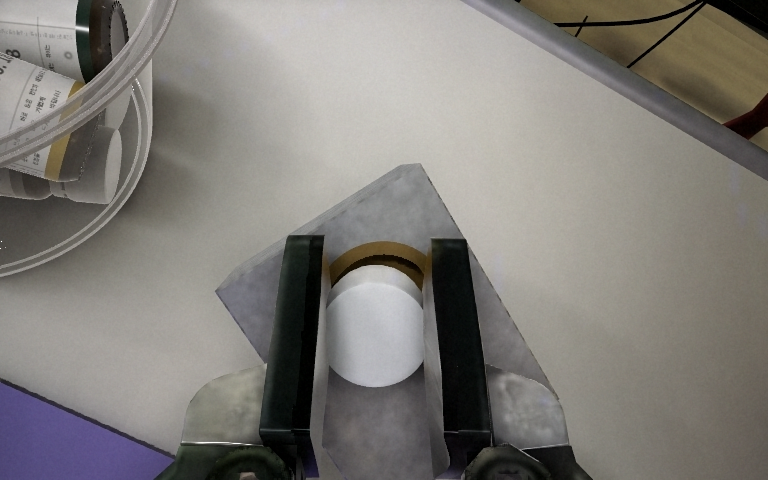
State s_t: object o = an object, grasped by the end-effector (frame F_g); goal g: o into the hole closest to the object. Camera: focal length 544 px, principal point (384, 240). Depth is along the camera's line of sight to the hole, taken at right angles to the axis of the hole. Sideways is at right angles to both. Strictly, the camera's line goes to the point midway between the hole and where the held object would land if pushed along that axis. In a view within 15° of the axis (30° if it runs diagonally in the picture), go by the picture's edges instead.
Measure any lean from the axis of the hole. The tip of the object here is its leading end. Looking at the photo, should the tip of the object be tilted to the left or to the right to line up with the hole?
To the left.

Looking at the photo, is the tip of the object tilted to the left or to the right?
To the right.

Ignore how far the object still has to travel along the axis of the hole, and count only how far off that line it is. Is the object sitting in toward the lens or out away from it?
in

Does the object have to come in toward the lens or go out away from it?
out

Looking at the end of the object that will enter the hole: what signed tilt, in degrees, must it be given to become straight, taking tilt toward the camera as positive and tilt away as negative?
-3°

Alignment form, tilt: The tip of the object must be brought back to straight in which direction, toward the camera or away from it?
The tip must be brought back 3° away from the camera.

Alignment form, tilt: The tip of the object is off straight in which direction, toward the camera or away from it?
The tip is off straight by 3° toward the camera.

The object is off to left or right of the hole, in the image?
Left

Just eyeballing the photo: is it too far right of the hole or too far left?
It's too far left.
